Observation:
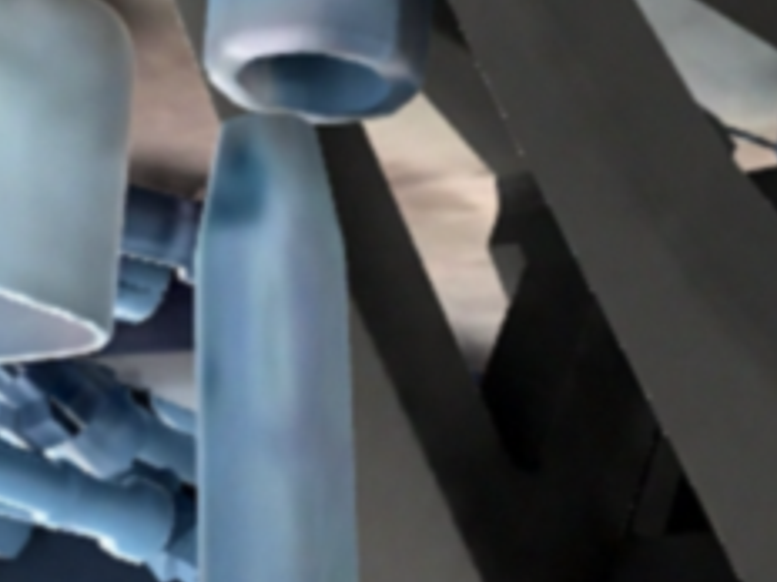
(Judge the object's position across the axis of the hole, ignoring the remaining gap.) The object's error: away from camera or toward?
Away from the camera.
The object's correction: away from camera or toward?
Toward the camera.
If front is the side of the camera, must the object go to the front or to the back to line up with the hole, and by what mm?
To the front, 3.9 mm.
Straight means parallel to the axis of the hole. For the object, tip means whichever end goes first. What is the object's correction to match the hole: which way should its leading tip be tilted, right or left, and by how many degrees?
Right, 6 degrees
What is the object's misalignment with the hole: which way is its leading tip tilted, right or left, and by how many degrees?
Left, 6 degrees
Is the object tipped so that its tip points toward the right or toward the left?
Its tip points toward the left.
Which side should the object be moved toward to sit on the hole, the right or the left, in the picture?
right
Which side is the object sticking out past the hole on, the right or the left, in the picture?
left
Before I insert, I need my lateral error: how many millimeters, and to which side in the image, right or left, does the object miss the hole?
2.9 mm, left
